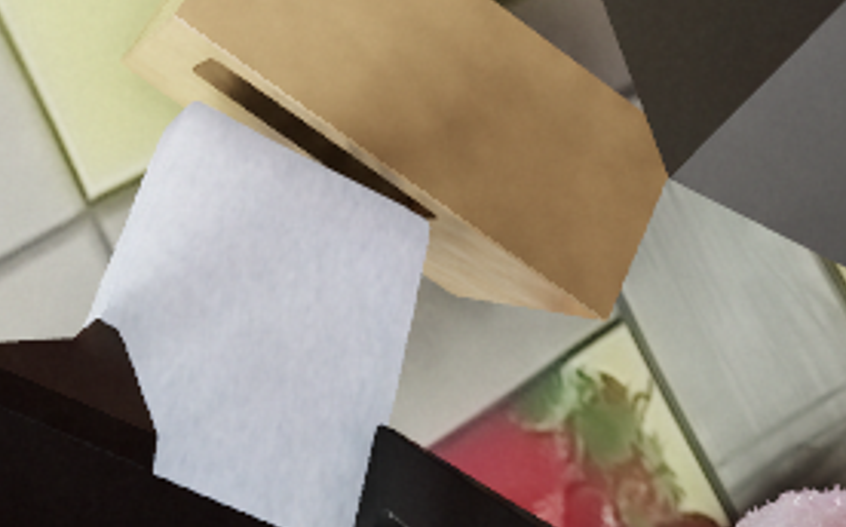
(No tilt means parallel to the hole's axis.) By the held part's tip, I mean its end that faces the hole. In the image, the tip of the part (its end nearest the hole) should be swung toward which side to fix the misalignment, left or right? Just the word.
right
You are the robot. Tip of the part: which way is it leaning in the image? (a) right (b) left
b
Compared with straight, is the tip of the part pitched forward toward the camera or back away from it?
The tip is pitched back away from the camera.
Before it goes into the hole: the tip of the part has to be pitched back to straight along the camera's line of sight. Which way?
Toward the lens
